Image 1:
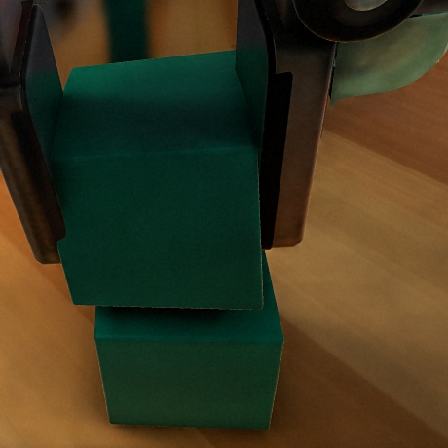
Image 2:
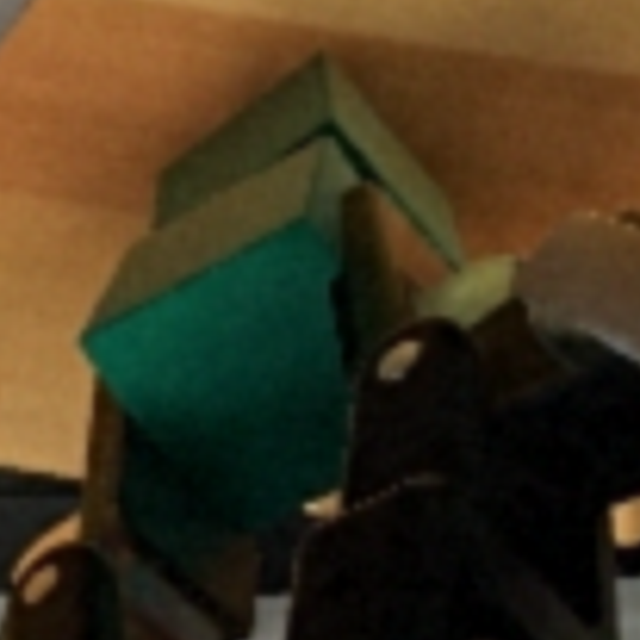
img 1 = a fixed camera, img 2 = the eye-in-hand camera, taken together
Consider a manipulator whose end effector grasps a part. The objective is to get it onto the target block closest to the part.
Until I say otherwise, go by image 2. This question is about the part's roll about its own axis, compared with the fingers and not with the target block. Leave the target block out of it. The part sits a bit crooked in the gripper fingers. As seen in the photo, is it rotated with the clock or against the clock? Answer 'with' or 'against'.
with

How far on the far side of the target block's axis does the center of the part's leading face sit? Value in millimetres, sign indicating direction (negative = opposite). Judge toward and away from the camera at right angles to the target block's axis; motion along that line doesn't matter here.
-0.3

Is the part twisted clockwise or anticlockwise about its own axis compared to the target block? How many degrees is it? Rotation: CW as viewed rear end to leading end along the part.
clockwise, 5°

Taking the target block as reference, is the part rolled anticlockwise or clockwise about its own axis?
clockwise

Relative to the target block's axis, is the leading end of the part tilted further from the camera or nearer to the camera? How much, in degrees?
further, 3°

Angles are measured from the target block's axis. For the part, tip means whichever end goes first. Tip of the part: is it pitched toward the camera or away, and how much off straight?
Away, 3°
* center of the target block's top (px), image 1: [180, 267]
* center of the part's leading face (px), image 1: [168, 246]
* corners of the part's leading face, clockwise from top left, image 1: [98, 197], [254, 192], [263, 312], [72, 307]
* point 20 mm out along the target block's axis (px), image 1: [179, 183]
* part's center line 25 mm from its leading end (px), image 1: [150, 123]
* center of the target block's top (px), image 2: [311, 274]
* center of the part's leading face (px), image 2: [291, 286]
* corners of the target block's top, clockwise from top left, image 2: [144, 255], [334, 118], [475, 289], [289, 417]
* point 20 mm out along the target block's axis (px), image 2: [317, 347]
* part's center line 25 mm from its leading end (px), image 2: [266, 374]
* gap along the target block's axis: 3.9 mm
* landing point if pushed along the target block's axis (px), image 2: [290, 273]
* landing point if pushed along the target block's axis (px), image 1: [169, 260]

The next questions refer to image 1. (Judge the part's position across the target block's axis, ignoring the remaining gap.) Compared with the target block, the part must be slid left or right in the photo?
Right

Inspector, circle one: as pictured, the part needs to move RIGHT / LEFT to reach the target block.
Right
